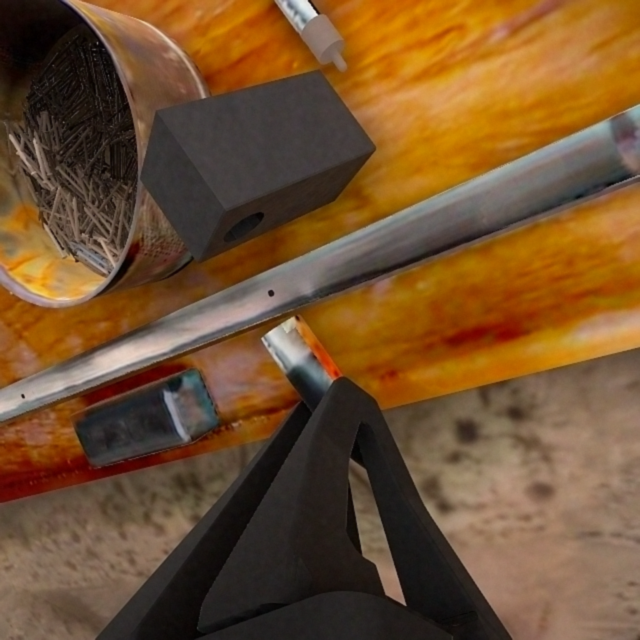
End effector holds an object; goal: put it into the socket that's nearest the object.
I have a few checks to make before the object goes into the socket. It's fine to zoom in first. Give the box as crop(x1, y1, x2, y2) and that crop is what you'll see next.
crop(150, 160, 430, 440)
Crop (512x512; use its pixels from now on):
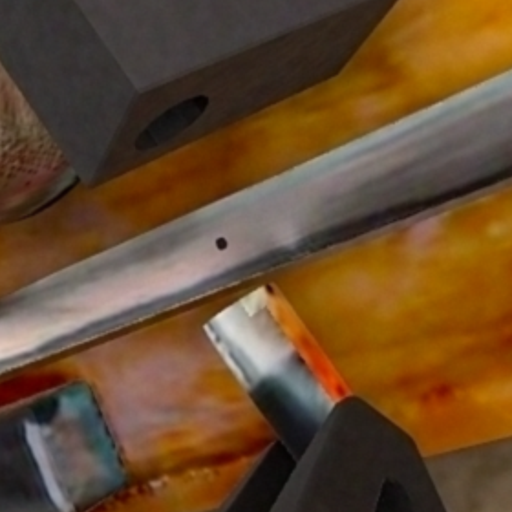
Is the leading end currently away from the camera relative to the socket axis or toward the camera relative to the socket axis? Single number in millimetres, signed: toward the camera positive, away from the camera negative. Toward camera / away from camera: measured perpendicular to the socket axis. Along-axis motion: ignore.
0.8
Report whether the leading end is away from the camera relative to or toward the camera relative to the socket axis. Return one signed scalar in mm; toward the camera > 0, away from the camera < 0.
0.8
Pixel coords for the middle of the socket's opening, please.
(171, 123)
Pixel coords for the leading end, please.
(237, 303)
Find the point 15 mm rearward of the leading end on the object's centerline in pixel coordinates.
(291, 382)
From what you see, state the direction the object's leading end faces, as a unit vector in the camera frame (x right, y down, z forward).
[-0.57, -0.82, 0.08]
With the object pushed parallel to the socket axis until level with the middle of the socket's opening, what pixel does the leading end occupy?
(130, 149)
